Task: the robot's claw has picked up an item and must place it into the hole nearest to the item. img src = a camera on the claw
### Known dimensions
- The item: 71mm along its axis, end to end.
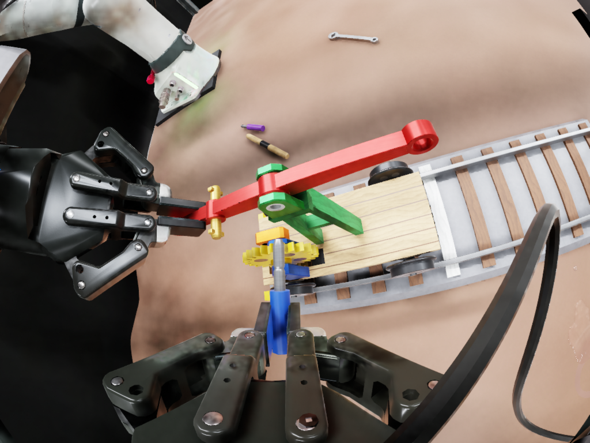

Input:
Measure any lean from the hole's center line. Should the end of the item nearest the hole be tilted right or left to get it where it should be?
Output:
left
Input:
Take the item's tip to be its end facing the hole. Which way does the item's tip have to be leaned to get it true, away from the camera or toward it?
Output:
Away
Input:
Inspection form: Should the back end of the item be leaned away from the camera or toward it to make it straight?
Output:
The back end should be leaned 13.3° toward the camera.
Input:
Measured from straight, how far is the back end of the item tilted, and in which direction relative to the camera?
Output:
13.3°, away from the camera
